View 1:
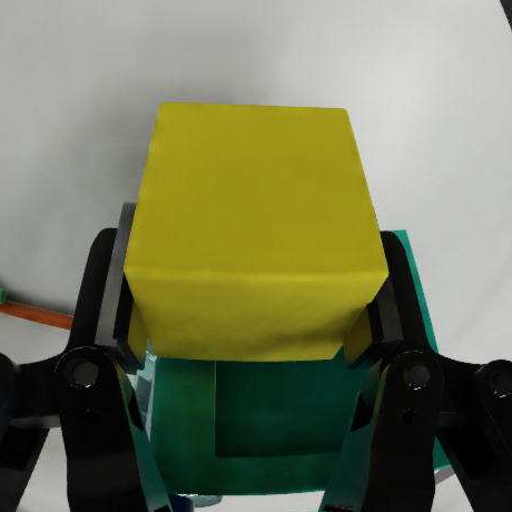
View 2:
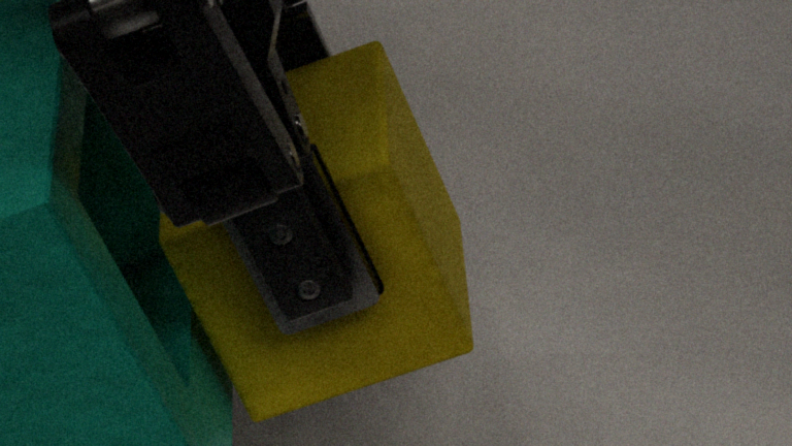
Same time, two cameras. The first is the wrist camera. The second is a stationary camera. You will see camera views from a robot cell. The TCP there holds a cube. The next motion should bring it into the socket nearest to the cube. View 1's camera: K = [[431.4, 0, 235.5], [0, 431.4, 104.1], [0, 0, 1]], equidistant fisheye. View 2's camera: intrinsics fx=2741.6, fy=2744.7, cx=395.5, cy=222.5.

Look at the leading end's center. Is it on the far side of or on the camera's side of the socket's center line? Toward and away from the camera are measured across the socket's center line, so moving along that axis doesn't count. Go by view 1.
Far side
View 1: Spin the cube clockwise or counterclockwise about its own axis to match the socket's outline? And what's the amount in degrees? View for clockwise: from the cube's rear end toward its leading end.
Counterclockwise, 1°
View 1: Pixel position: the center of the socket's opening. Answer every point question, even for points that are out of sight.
[305, 368]
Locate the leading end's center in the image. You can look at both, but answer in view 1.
[244, 284]
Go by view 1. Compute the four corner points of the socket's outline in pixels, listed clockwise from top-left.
[216, 290], [374, 286], [402, 441], [213, 457]
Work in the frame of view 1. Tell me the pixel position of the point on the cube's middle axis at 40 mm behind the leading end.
[253, 202]
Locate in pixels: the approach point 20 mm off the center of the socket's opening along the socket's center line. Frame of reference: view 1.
[319, 345]
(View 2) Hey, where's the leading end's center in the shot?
[207, 267]
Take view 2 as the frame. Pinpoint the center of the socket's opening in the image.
[138, 222]
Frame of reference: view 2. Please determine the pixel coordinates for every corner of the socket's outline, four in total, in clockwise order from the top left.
[89, 58], [192, 246], [189, 391], [77, 195]
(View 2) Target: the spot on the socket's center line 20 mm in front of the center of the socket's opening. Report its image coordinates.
[229, 189]
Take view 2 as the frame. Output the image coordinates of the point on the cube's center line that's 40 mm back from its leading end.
[384, 207]
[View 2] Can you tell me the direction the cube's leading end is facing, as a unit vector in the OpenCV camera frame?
[-0.93, 0.32, 0.16]
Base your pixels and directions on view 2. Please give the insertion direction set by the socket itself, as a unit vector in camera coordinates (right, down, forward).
[-0.93, 0.33, 0.18]
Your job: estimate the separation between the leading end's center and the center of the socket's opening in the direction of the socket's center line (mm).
3.1 mm
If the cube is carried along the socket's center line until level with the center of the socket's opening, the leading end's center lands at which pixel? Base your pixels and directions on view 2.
[193, 272]
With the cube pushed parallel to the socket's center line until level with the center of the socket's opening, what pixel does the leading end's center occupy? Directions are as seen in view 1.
[244, 289]
